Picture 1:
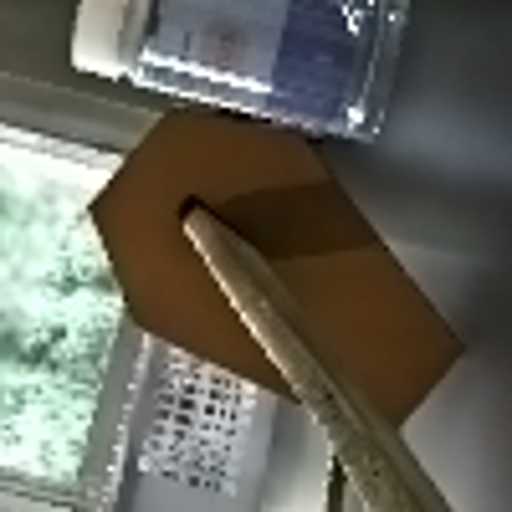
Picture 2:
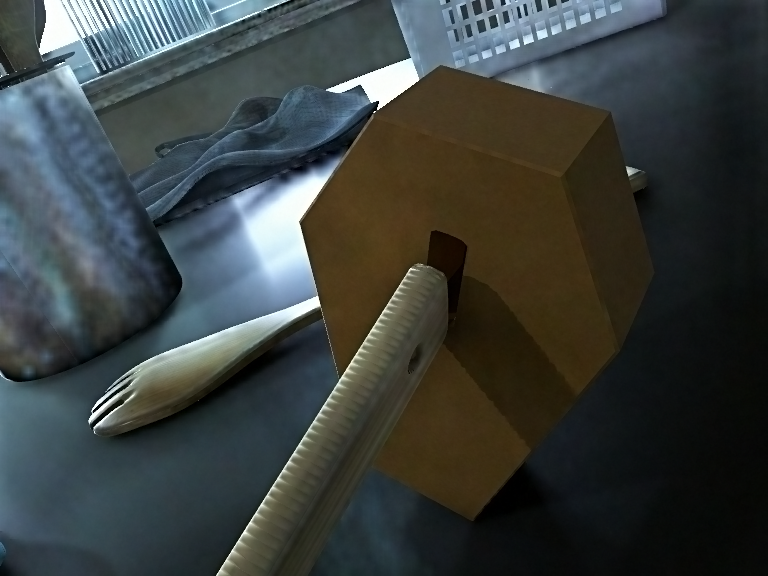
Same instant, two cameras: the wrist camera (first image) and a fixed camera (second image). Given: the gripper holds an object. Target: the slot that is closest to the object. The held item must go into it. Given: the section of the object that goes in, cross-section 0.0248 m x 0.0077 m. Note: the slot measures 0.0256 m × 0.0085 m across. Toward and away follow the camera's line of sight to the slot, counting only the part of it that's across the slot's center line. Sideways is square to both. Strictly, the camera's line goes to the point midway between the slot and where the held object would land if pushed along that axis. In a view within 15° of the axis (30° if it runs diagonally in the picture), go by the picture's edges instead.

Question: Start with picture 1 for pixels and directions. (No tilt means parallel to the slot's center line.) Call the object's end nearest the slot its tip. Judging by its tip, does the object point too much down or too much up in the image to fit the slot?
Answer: up
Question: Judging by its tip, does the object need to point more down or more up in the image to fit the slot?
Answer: down
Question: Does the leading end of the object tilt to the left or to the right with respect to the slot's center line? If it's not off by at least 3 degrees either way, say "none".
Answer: left
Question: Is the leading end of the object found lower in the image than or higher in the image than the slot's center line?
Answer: lower
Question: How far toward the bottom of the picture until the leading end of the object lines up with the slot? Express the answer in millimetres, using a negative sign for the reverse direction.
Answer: -1
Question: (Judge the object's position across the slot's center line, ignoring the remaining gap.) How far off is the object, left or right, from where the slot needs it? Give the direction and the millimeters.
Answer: 1 mm right
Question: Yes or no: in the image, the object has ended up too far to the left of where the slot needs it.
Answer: No
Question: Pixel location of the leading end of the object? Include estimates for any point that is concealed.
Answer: [219, 235]
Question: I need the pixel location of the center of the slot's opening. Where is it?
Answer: [215, 230]
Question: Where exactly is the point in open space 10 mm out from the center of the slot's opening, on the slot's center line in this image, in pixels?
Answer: [214, 234]
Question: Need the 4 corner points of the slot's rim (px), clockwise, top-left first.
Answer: [191, 191], [257, 246], [239, 267], [173, 213]
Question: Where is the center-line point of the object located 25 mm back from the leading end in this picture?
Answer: [234, 262]
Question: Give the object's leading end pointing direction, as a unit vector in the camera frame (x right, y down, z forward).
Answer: [-0.33, -0.14, 0.94]
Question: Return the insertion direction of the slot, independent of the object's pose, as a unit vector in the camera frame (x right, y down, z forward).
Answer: [-0.14, 0.02, 0.99]
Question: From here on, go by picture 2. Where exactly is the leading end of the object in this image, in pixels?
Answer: [435, 294]
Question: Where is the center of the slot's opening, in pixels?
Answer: [442, 281]
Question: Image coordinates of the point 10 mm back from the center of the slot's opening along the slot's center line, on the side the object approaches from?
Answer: [421, 307]
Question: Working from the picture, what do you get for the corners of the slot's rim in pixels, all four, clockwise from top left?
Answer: [431, 227], [468, 241], [453, 330], [420, 316]
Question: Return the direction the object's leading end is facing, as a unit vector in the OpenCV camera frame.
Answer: [0.50, -0.72, 0.48]
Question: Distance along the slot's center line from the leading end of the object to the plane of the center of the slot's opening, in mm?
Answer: 3 mm
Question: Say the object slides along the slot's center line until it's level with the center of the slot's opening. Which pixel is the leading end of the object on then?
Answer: [440, 287]
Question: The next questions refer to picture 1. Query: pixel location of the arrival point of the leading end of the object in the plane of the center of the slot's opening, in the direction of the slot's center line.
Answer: [219, 234]
